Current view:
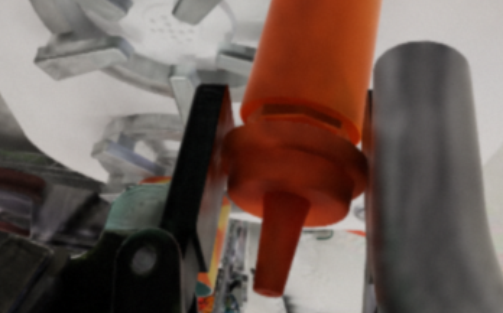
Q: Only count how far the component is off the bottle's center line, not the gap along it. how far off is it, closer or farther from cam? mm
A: closer, 18.2 mm
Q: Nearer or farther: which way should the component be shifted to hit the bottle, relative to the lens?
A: Farther
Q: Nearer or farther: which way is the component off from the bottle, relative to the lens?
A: Nearer
